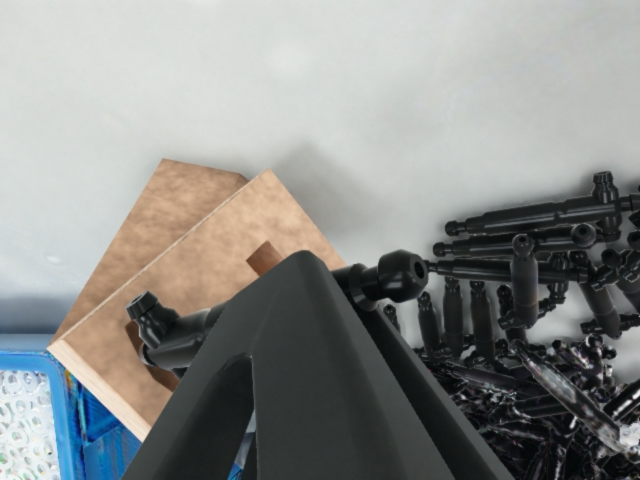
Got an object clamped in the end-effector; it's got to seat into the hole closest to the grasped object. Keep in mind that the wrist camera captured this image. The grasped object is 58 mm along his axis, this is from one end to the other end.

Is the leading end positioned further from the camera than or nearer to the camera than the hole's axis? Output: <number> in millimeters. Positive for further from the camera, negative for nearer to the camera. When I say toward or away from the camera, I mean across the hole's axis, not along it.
-11.1
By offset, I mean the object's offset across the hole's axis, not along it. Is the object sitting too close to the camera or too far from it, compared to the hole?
Too close
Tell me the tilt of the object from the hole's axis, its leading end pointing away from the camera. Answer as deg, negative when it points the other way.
-13.8
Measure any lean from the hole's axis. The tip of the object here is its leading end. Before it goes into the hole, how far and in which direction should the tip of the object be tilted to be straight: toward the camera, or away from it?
13.8° away from the camera
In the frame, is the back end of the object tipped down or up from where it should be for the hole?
up
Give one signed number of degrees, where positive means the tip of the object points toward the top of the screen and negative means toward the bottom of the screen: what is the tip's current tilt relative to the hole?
-3.3
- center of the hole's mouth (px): [175, 356]
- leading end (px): [150, 352]
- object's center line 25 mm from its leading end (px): [233, 326]
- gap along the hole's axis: 20.0 mm
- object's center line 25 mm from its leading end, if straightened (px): [199, 342]
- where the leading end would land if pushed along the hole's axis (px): [124, 357]
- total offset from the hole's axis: 11.2 mm
